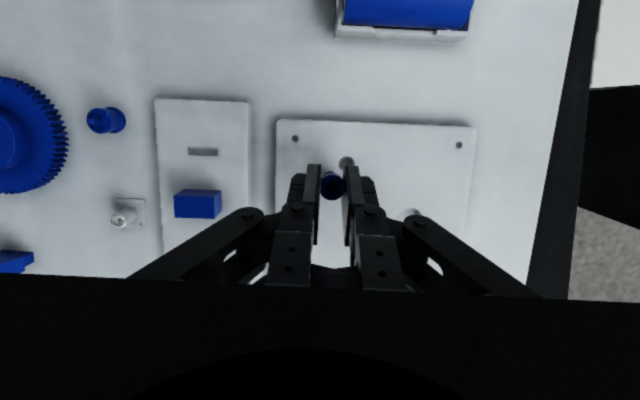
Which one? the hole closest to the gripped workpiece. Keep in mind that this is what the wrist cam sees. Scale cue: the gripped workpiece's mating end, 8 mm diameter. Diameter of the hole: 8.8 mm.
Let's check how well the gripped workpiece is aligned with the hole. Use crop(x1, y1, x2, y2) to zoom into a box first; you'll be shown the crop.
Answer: crop(300, 120, 400, 220)
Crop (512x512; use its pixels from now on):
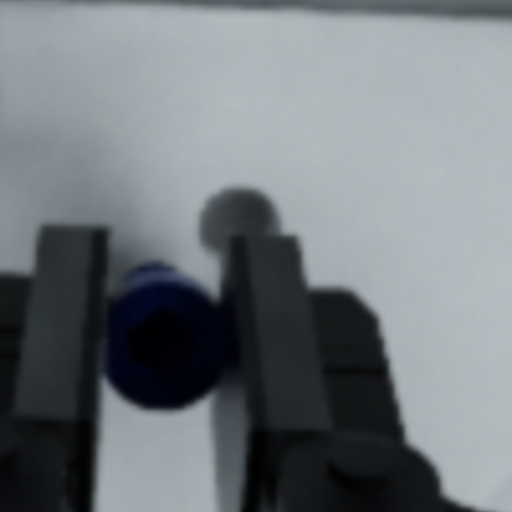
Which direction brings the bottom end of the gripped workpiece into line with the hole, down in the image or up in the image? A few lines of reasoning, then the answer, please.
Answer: Leading end at (155, 299), hole at (238, 228)
Gap along the axis ≈ 3.3 mm
Pushed straight in, it lands at (153, 293)
Its miss has a component of 65.4 px down in the image
Scale that way ≈ 9.07 px/mm
Offset = 65.4 / 9.07 = 7.2 mm
So: Up
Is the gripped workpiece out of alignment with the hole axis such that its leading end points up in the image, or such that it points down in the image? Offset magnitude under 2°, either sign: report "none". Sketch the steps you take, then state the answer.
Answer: Leading end at (155, 299)
20 mm back along its center line: (161, 332)
If it were straight, that would be at (163, 336)
The difference has a component of 4.7 px up in the image
At about 10.03 px/mm, that's 4.7 / 10.03 = 0.5 mm
Its rear end leans asin(0.5 / 20) = 1° that way, so its leading end points down in the image
So: none
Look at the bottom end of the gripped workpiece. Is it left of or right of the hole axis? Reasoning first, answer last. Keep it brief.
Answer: Leading end at (155, 299), hole at (238, 228)
Gap along the axis ≈ 3.3 mm
Pushed straight in, it lands at (153, 293)
Its miss has a component of 84.0 px left
Scale that way ≈ 9.15 px/mm
Offset = 84.0 / 9.15 = 9.2 mm
So: Left
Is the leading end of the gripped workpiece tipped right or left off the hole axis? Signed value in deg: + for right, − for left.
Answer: 1
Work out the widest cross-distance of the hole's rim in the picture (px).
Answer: 83 px
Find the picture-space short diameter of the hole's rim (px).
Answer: 79 px
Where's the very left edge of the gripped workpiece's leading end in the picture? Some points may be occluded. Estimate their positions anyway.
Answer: (117, 299)
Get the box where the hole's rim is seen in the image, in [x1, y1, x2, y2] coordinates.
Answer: [197, 188, 279, 267]
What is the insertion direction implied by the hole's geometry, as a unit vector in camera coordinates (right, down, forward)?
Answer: [-0.02, -0.24, 0.97]
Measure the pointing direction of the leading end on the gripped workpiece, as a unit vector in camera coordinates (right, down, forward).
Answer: [0.00, -0.22, 0.98]
